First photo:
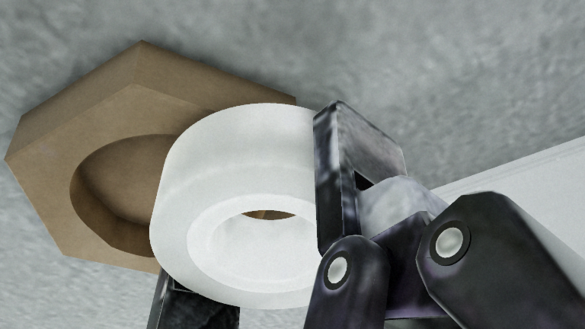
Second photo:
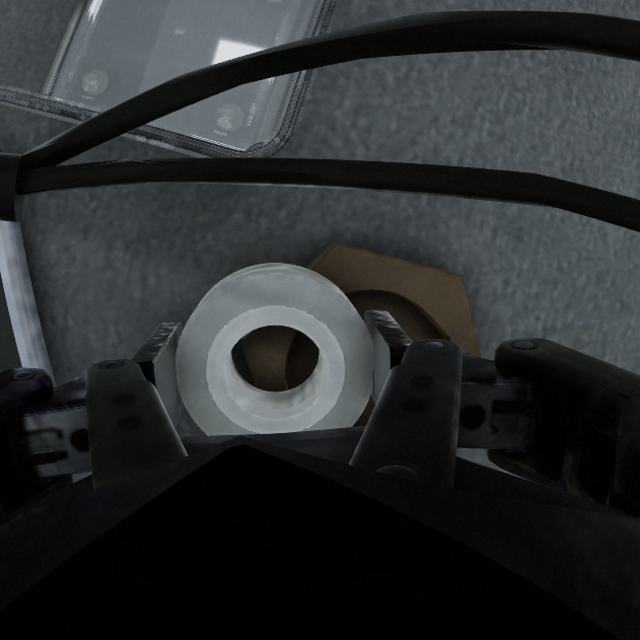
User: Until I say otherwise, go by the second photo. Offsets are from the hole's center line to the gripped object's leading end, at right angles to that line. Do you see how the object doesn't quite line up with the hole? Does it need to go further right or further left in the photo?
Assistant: It needs to go further right.
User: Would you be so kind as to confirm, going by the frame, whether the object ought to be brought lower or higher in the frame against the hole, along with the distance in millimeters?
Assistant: Lower, 9.3 mm
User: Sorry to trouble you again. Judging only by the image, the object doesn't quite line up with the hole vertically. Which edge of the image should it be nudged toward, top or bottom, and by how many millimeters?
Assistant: Bottom, 9.3 mm
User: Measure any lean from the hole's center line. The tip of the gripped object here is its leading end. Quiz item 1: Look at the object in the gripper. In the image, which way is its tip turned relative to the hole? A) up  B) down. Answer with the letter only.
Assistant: A
